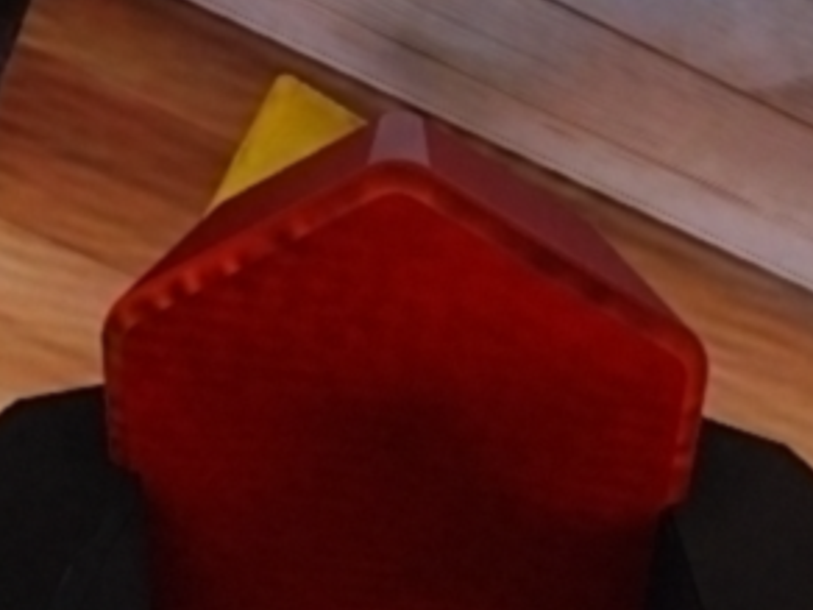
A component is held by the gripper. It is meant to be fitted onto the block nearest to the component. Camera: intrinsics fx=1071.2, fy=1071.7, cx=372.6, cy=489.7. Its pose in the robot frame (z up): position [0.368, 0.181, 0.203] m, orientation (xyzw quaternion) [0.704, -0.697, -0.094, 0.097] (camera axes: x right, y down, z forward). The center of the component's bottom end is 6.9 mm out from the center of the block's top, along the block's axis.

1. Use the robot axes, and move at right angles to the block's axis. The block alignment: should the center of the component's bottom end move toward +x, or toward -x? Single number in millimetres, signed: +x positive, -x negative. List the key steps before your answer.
Move to the right ≈ -6.8 mm, along [0.01, -1.00, 0.00]
Move toward the bottom of the picture ≈ -5.6 mm, along [-1.00, -0.01, 0.00]
x: -6.8 × 0.01 + -5.6 × -1.0 = 5.5 mm
=> 5.5
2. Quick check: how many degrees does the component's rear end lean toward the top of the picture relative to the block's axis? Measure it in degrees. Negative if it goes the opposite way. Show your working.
Leading end at (399, 333)
30 mm back along its center line: (396, 440)
If it were straight, that would be at (410, 385)
The difference has a component of 55.7 px toward the bottom of the picture
At about 13.42 px/mm, that's 55.7 / 13.42 = 4.2 mm
Its rear end leans asin(4.2 / 30) = 8° that way, so its leading end points toward the top of the picture
=> -8
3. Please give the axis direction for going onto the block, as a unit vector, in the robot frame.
[0.00, 0.00, -1.00]
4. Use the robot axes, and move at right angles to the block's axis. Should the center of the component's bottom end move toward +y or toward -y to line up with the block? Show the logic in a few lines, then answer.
Move to the right ≈ -6.8 mm, along [0.01, -1.00, 0.00]
Move toward the bottom of the picture ≈ -5.6 mm, along [-1.00, -0.01, 0.00]
y: -6.8 × -1.0 + -5.6 × -0.01 = 6.9 mm
=> +y
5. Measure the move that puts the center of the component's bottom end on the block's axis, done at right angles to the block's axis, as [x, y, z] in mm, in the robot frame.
[5.5, 6.9, 0.0]
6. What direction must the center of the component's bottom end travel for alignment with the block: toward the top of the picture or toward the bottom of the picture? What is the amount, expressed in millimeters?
5.6 mm up
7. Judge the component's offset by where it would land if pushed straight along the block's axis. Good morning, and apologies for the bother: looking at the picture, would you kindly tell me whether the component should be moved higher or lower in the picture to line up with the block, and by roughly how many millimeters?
Higher, by 5.6 mm
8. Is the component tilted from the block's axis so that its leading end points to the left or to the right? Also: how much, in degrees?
2 deg right
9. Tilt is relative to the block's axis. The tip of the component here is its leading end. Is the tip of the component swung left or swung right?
It's swung right.
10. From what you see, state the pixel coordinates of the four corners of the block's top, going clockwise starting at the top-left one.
(280, 71), (520, 216), (380, 453), (149, 325)
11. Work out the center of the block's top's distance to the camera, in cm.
11.4 cm
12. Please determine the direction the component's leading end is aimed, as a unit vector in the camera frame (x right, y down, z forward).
[0.03, -0.40, 0.92]
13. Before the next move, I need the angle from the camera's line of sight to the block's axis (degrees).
4
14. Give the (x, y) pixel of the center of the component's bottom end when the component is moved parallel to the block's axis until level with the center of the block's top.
(397, 325)
